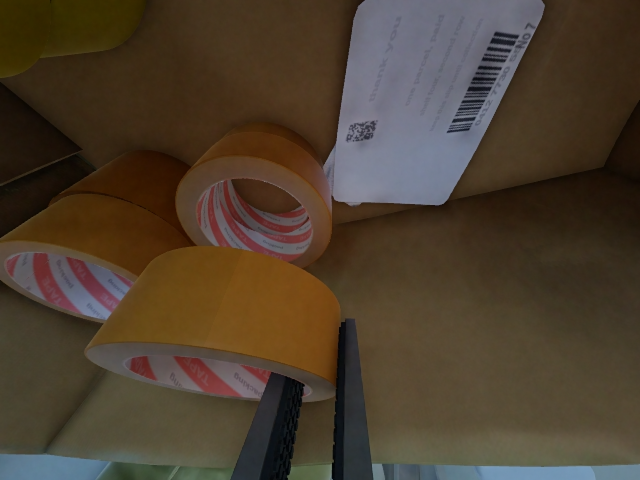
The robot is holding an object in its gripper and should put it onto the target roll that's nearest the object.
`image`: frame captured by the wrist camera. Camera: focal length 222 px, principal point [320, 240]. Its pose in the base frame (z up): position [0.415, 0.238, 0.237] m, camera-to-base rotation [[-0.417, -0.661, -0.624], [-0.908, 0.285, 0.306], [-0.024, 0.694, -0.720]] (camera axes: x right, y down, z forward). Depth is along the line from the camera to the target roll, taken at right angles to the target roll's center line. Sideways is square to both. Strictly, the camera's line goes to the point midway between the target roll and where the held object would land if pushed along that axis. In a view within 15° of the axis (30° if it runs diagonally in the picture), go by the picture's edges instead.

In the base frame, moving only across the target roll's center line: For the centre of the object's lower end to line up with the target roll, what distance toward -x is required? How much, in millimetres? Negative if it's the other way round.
-12.3
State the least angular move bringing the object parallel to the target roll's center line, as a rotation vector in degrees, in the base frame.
[4, 1, 0]
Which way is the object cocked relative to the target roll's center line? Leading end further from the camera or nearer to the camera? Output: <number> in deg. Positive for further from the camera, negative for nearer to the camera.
-4
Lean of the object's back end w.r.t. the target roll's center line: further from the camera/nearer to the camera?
Further
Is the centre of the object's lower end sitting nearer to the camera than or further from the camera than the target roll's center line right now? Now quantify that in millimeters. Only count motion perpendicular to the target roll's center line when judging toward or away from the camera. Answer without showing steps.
8.5 mm further
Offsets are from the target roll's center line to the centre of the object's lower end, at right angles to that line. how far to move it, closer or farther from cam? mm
closer, 8.5 mm
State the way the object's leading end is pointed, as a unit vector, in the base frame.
[0.02, -0.06, -1.00]
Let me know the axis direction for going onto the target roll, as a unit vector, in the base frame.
[0.00, 0.00, -1.00]
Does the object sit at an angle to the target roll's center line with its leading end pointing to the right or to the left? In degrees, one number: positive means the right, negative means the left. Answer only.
1
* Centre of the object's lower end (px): [248, 306]
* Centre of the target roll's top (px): [256, 229]
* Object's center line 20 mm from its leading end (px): [235, 345]
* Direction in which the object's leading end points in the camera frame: [0.07, -0.73, 0.68]
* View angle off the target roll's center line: 44°
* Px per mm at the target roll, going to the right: 1.5
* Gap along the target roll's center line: 51.0 mm
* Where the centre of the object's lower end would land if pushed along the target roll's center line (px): [266, 241]
